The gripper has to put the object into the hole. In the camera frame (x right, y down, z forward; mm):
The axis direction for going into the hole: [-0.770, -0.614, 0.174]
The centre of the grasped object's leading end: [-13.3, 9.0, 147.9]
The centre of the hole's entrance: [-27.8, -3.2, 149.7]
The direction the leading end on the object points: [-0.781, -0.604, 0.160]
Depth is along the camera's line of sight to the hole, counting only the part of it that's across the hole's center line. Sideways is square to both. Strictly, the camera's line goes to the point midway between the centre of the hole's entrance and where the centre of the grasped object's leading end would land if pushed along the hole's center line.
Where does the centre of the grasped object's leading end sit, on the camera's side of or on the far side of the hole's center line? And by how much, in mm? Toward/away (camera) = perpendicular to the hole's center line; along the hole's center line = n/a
Far side, 1.5 mm
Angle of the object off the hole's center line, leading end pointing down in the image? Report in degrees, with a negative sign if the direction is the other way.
1
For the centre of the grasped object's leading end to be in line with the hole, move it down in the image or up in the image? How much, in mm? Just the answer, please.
Up, 0.3 mm
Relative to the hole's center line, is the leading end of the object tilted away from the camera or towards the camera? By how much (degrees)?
Towards, 1°
